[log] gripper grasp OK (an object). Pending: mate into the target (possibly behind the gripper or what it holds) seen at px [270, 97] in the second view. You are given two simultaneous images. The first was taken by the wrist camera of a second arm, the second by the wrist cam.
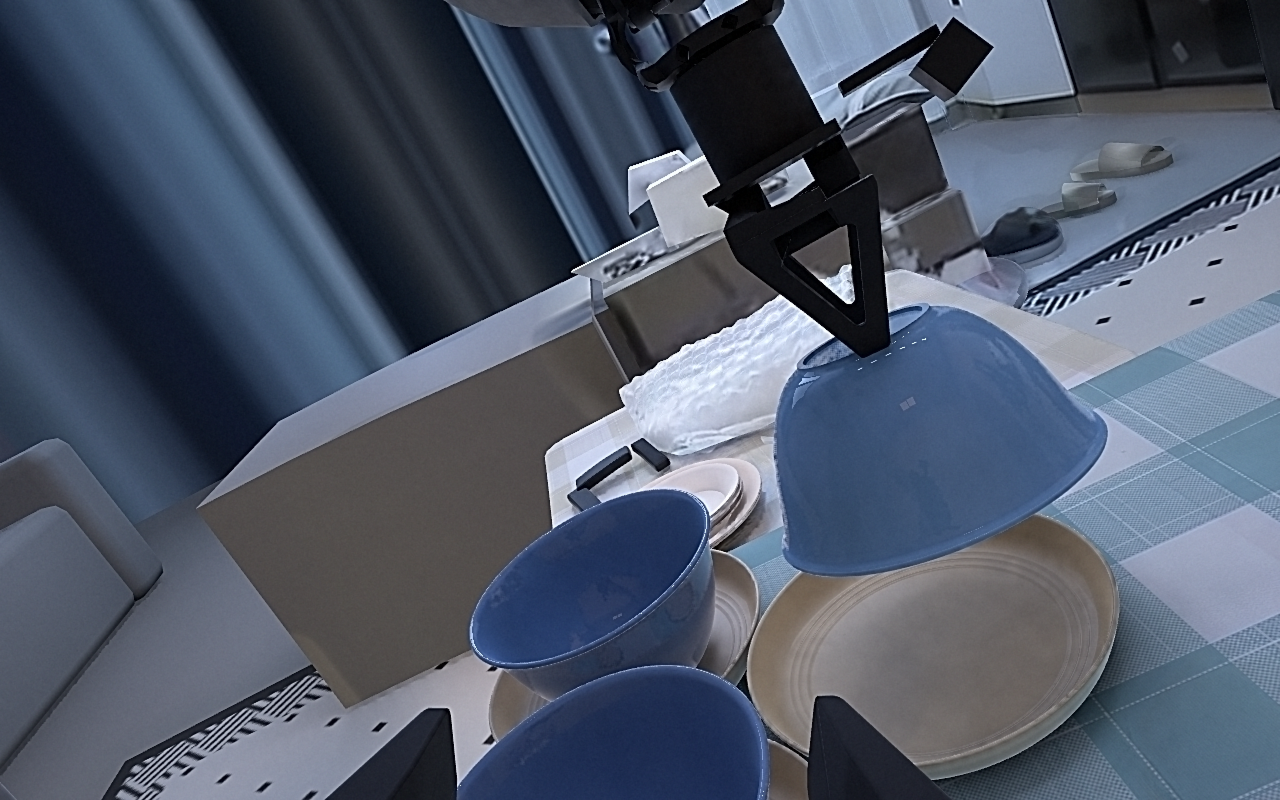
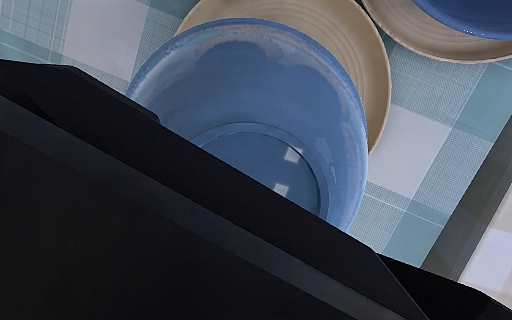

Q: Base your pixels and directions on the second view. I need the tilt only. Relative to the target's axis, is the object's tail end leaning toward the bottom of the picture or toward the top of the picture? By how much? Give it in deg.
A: 3° down

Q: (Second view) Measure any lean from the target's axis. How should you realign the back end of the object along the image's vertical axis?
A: Tilt it up
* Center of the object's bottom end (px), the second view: (244, 152)
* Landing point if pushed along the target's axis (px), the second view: (257, 137)

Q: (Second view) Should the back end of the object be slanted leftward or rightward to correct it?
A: It should be slanted leftward.

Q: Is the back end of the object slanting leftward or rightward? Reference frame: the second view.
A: It slants rightward.
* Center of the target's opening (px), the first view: (915, 617)
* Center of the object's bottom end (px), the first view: (934, 486)

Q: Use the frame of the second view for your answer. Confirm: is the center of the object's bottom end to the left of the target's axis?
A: Yes

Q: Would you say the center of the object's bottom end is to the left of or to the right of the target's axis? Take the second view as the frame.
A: Left
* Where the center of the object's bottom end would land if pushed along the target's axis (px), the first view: (976, 586)
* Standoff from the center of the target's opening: 67.0 mm
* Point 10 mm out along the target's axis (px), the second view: (269, 98)
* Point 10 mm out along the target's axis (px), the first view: (909, 603)

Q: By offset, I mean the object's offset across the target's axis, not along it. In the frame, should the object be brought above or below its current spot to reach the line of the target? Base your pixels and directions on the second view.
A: Above
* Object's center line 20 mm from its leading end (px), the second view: (244, 160)

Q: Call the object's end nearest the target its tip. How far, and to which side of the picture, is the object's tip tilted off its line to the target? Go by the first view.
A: 2° to the right

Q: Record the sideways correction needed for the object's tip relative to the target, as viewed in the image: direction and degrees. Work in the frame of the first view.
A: Left, 2°
